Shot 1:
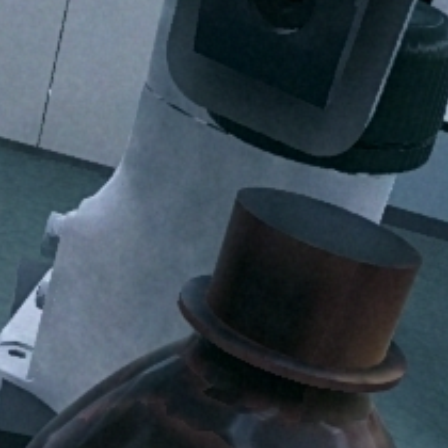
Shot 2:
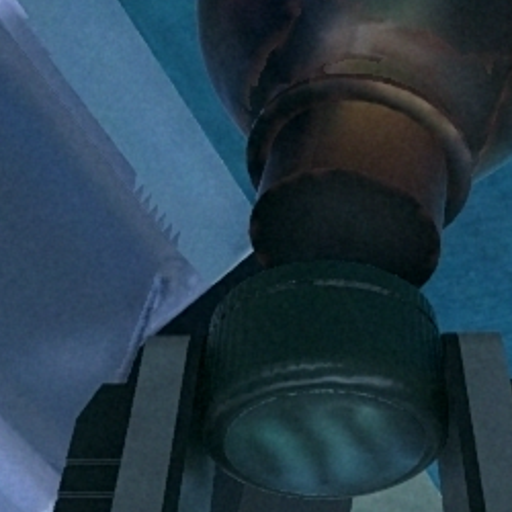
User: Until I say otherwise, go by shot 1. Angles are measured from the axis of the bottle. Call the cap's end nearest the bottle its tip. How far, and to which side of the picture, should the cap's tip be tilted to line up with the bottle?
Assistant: 6.6° to the left
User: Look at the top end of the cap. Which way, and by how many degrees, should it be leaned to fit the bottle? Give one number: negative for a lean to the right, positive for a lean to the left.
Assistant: -6.6°
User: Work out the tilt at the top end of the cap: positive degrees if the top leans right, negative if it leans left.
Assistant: -6.6°
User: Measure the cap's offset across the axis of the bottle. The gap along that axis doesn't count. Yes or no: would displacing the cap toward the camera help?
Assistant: Yes
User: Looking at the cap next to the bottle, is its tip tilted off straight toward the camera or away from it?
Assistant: Its tip is tilted off away from the camera.
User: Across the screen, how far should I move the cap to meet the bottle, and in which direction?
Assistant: 5.3 mm to the right
